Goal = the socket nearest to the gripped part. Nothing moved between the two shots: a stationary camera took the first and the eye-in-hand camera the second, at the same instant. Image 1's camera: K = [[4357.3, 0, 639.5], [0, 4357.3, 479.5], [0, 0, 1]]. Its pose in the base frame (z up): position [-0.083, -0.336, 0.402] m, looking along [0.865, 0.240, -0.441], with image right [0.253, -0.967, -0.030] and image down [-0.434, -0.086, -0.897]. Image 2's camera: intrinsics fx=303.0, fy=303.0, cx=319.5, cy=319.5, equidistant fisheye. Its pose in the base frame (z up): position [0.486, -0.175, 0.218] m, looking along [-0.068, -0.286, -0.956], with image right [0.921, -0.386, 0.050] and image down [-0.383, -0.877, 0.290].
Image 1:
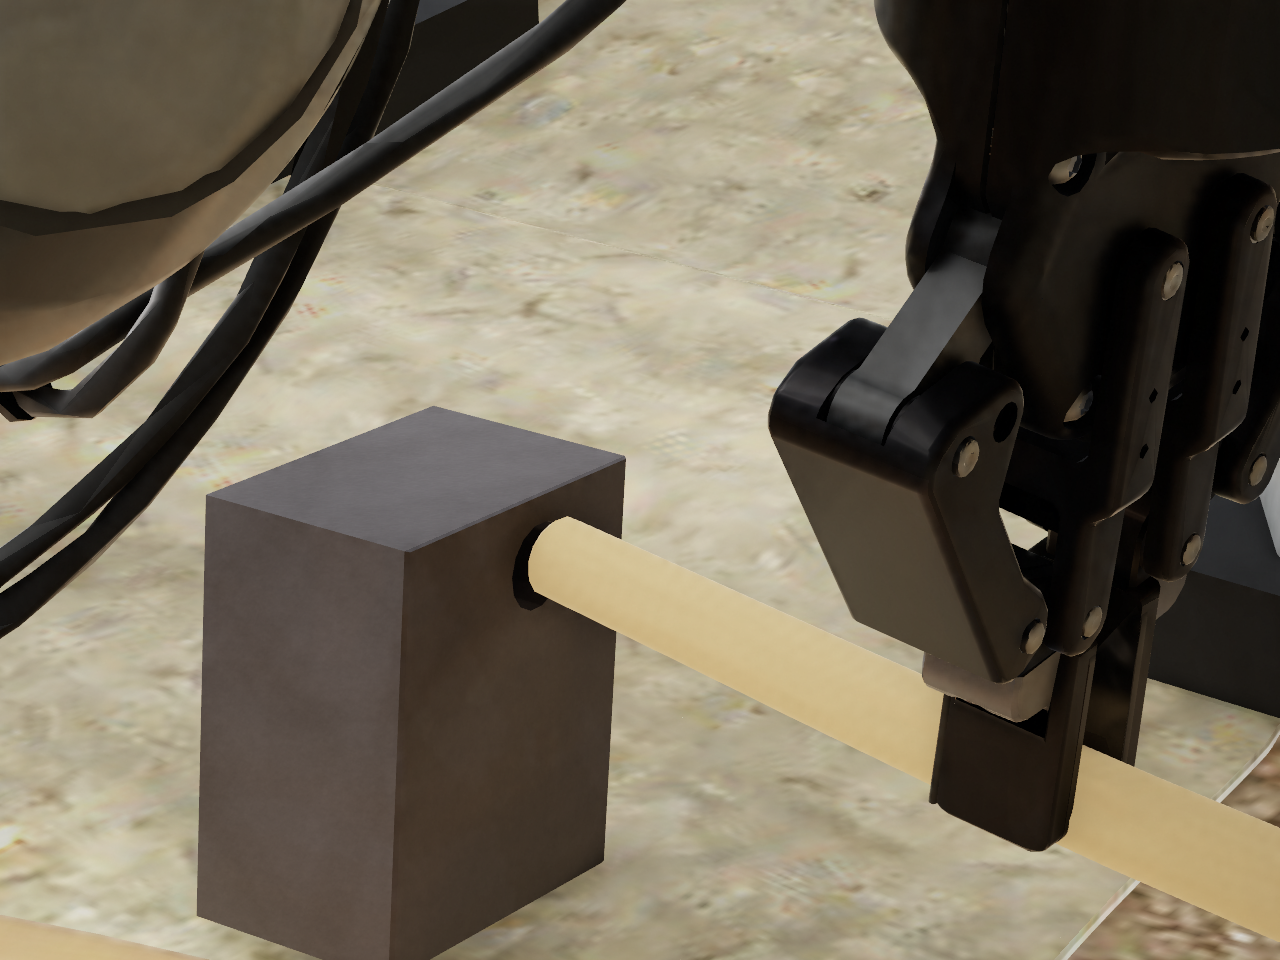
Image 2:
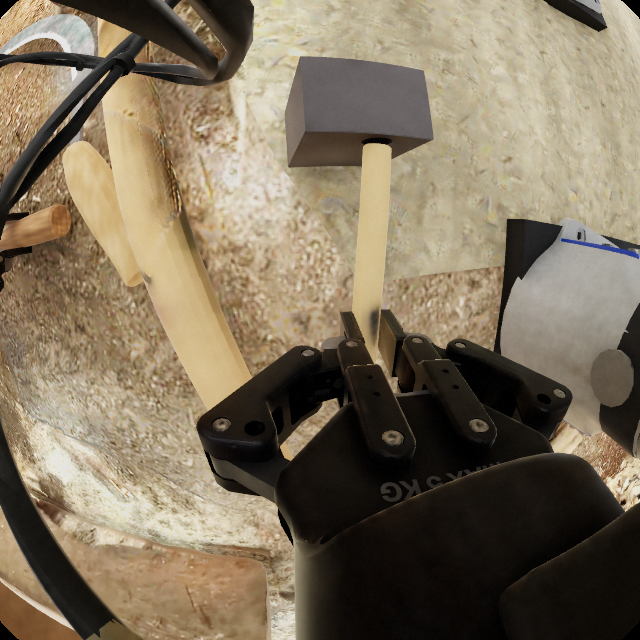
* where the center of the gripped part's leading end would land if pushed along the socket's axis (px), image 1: (535, 548)
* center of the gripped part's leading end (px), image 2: (377, 145)
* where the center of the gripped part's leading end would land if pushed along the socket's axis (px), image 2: (376, 139)
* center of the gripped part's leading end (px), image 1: (549, 552)
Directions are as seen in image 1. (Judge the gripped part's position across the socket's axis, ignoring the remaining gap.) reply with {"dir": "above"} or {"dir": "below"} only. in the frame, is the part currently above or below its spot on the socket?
{"dir": "above"}
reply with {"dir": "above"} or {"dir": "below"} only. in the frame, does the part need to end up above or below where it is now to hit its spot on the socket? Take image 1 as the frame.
{"dir": "below"}
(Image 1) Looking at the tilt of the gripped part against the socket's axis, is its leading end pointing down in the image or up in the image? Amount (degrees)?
up, 6.8°
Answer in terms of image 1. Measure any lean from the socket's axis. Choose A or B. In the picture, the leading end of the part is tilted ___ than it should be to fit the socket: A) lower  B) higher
B
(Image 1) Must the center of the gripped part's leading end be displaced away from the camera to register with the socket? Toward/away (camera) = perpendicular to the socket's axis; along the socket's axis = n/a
yes
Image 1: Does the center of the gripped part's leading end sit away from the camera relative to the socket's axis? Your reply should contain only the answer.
no
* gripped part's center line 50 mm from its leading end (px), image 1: (794, 659)
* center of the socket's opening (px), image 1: (539, 565)
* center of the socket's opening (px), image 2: (376, 141)
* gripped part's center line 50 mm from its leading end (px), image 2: (375, 243)
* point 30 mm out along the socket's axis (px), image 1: (689, 607)
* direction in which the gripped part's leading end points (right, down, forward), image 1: [-0.80, -0.33, 0.50]
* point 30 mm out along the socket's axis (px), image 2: (381, 198)
